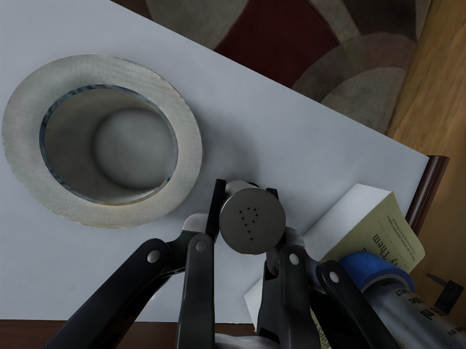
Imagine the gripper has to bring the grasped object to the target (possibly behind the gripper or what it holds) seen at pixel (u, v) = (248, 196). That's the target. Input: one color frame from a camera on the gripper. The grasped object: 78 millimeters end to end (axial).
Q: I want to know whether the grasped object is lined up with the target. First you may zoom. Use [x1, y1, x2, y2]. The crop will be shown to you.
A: [180, 160, 320, 300]
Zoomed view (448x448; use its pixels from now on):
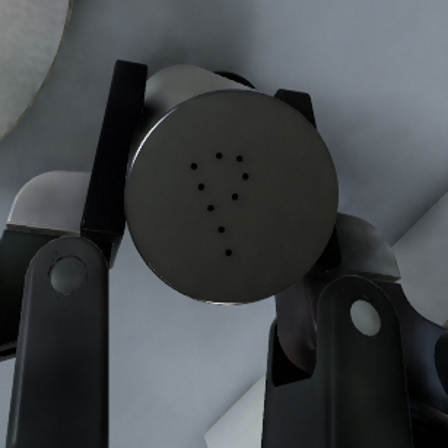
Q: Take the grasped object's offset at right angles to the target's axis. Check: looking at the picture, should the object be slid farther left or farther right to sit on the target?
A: Farther right
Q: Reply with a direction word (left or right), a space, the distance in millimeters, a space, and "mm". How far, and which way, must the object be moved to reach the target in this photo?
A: right 15 mm
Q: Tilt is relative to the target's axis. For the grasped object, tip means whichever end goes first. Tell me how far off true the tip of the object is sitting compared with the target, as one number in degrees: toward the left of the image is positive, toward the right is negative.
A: -7.7°
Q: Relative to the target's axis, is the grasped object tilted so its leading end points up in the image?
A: No
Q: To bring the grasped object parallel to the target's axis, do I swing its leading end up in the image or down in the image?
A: Up
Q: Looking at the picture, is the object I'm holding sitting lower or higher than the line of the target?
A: higher
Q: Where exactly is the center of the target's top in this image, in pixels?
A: [219, 117]
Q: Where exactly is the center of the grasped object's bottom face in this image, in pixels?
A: [183, 113]
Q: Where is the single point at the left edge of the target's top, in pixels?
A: [173, 120]
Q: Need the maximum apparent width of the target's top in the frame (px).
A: 94
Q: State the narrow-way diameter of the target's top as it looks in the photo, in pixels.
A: 86
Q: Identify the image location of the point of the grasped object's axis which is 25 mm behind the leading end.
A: [192, 128]
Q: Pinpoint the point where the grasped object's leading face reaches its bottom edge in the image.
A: [183, 161]
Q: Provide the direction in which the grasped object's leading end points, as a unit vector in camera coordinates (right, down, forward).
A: [-0.06, -0.01, 1.00]
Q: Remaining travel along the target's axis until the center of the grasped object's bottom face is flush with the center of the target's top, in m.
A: 0.008 m
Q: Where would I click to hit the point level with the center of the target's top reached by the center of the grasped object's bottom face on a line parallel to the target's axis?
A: [177, 106]
